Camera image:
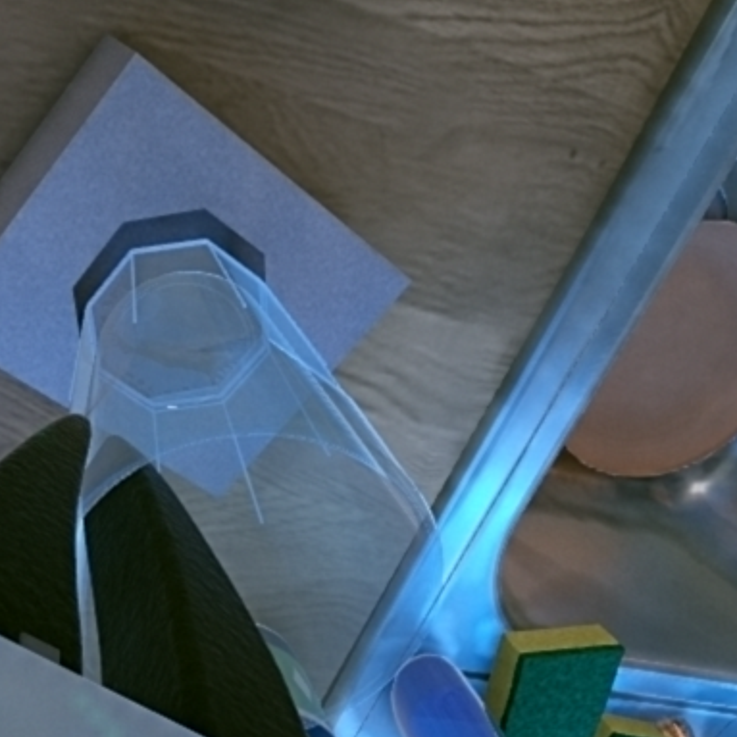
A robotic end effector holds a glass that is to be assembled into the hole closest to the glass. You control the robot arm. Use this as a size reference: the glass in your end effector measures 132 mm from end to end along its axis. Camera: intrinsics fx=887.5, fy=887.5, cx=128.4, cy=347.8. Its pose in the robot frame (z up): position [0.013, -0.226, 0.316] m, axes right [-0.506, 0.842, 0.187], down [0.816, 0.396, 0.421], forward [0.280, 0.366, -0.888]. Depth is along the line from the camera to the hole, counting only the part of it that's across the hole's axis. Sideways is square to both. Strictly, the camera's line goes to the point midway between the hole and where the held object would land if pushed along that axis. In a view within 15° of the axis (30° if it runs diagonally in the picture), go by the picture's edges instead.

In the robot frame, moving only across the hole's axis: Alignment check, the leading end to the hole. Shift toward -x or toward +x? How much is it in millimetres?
4 mm -x

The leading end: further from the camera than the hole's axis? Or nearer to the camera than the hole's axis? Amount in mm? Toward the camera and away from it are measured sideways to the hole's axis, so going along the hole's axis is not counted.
4 mm further

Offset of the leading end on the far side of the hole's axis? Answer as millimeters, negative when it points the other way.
4

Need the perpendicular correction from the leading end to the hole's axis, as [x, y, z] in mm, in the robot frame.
[-3.5, -3.0, 0.0]

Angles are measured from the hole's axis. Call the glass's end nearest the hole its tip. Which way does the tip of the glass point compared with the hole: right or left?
Right

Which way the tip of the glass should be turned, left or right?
It should be turned to the left.

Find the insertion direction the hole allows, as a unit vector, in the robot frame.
[0.00, 0.00, -1.00]

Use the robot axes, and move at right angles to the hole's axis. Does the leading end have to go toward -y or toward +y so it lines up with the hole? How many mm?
3 mm -y

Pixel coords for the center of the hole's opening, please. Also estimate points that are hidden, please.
(173, 307)

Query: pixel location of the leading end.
(178, 325)

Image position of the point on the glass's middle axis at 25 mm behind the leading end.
(186, 359)

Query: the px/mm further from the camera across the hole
2.7

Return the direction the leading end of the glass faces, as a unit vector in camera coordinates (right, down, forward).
[-0.05, -0.43, 0.90]

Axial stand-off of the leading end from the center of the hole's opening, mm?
4 mm

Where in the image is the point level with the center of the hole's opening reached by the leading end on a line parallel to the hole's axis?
(175, 320)
